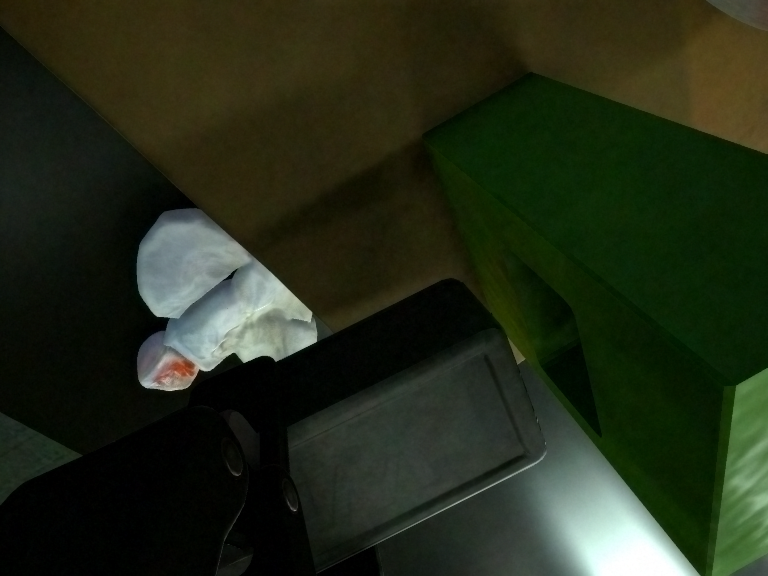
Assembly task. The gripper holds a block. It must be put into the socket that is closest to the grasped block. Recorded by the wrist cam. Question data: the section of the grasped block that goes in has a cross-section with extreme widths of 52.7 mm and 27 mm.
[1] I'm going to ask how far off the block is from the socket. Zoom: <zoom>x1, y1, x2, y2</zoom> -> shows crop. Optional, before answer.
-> <zoom>190, 106, 660, 576</zoom>
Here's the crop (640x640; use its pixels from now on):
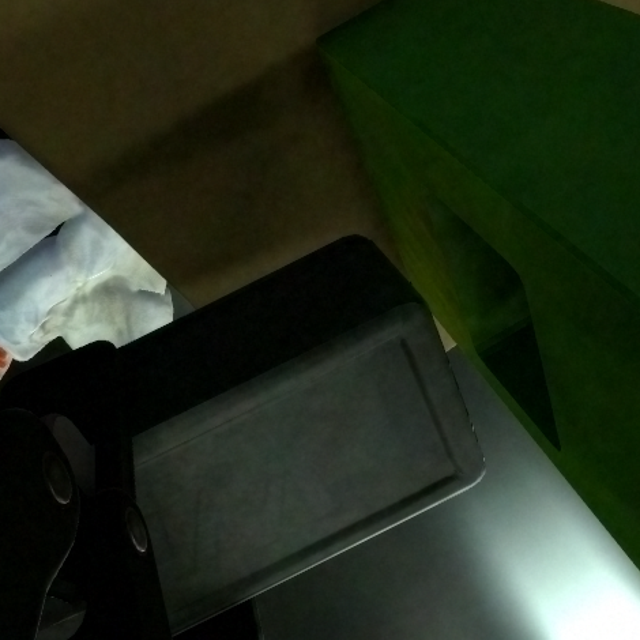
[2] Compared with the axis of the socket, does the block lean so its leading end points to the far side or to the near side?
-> far side
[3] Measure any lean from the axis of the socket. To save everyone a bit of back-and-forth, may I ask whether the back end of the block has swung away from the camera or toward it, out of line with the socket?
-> Toward
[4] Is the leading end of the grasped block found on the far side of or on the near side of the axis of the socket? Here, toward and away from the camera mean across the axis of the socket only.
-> far side
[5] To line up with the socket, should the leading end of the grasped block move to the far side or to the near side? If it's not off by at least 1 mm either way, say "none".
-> near side
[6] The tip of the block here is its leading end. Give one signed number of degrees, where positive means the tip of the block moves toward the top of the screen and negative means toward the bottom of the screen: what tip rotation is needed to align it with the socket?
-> 3
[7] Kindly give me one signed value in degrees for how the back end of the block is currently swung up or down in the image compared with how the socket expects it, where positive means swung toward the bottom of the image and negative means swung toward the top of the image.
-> -3°
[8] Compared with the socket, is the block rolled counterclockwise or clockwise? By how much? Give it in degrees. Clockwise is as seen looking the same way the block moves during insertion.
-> 7 degrees counterclockwise
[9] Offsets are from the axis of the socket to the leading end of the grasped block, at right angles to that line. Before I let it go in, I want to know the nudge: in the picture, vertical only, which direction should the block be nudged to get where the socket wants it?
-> Down
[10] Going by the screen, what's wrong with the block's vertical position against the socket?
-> It's high
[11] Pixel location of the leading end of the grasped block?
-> (433, 352)
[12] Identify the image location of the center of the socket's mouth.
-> (493, 324)
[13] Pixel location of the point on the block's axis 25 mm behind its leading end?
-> (318, 410)
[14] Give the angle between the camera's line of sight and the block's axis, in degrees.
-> 80
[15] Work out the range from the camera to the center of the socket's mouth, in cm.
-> 12.7 cm
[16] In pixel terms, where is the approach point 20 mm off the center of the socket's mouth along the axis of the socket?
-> (400, 377)
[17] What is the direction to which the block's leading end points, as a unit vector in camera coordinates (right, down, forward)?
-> [0.89, -0.45, 0.01]
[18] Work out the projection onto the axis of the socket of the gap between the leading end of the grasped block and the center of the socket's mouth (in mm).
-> 11.6
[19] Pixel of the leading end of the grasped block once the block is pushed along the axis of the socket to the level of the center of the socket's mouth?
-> (485, 323)
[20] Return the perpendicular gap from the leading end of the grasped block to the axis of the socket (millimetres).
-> 5.1
